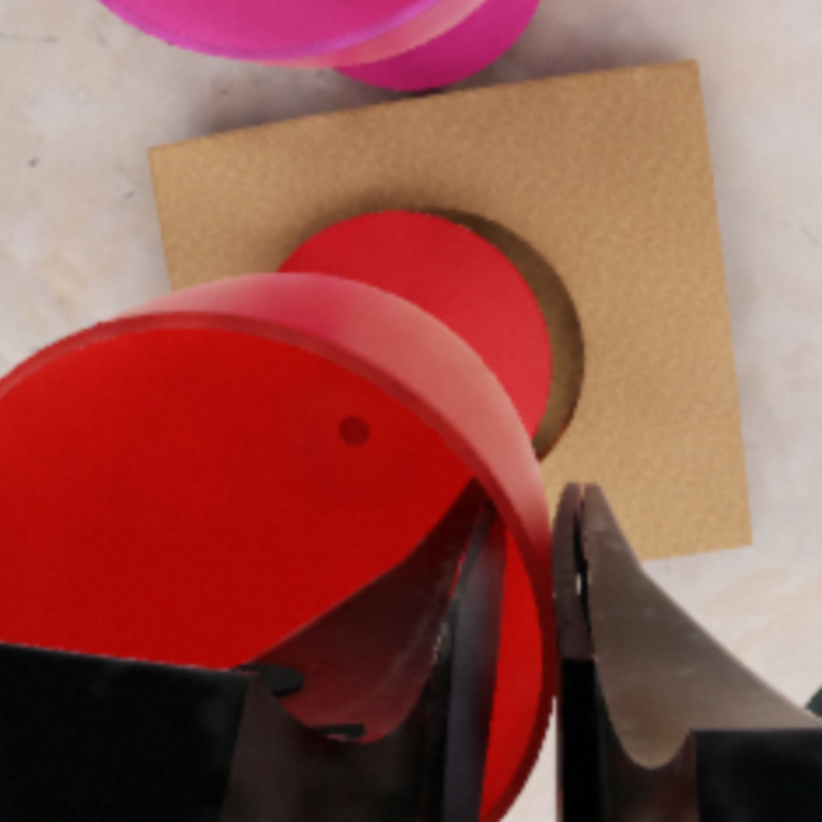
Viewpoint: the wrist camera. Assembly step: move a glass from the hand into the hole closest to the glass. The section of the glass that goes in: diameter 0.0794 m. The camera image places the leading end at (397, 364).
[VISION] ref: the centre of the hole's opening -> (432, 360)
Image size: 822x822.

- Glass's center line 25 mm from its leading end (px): (382, 386)
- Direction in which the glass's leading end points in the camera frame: [0.01, -0.22, 0.98]

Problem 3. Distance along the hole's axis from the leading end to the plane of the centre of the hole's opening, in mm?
Unclear when looking along the axis: probably 0 to 24 mm. A side view would settle it.
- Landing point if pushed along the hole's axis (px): (403, 355)
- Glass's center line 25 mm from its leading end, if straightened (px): (383, 386)

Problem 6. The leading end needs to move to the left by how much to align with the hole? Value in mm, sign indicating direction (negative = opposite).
-7.8

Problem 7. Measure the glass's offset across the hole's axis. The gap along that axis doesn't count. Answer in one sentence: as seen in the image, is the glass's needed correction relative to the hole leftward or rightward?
Its needed correction is rightward.
